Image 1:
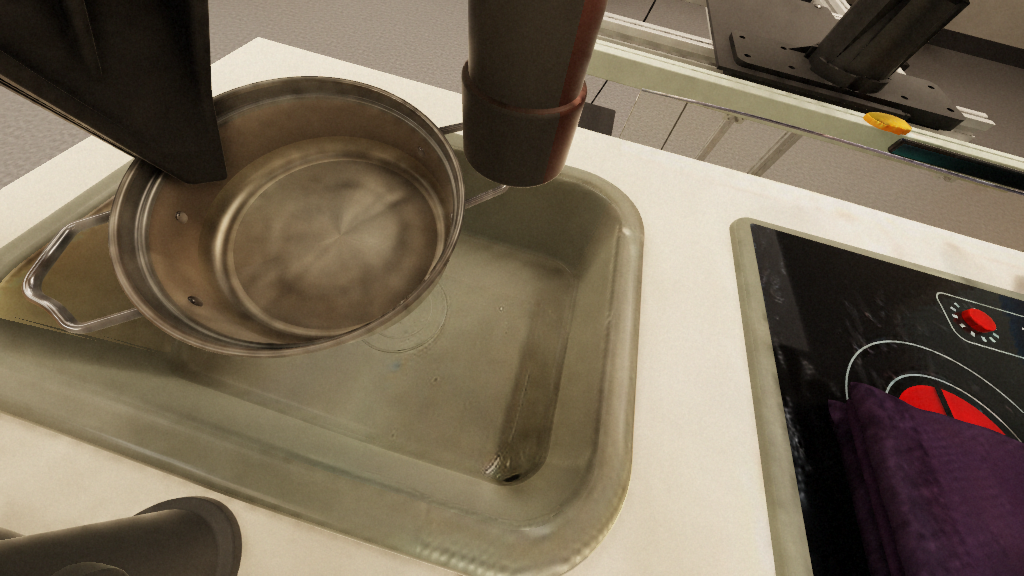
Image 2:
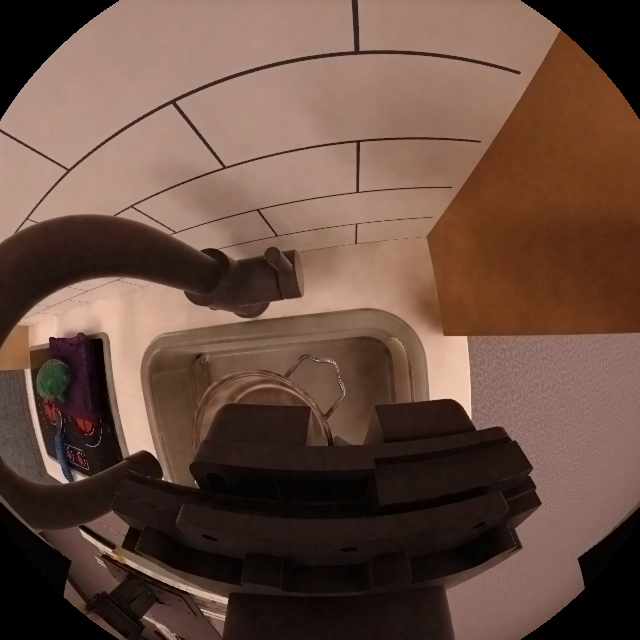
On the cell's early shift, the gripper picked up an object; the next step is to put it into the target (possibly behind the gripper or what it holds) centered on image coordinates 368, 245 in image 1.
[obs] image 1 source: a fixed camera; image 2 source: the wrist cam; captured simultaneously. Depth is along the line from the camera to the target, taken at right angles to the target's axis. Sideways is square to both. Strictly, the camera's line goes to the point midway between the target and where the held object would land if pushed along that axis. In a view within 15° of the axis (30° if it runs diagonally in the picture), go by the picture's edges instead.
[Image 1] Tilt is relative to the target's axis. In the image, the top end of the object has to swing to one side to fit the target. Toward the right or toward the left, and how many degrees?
Toward the right, 5°
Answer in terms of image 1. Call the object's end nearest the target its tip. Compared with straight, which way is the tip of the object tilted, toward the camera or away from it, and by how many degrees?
Away from the camera, 9°
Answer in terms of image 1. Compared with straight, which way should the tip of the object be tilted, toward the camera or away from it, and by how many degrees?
Toward the camera, 9°
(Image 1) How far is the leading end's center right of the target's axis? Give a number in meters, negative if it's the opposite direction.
-0.0075
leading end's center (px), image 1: (341, 237)
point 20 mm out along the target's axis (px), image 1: (352, 213)
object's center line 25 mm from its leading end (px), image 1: (311, 201)
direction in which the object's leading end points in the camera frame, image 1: [-0.14, 0.32, 0.94]
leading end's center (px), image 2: (271, 439)
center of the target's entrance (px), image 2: (266, 440)
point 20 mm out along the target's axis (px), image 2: (257, 451)
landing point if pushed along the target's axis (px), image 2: (274, 435)
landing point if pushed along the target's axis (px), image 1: (348, 247)
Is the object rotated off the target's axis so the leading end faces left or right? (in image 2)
right
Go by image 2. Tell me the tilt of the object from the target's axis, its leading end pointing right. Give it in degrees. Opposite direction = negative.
5
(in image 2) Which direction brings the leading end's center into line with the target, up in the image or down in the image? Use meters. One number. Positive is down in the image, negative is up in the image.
0.0047
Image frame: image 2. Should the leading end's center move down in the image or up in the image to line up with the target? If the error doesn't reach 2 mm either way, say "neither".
down
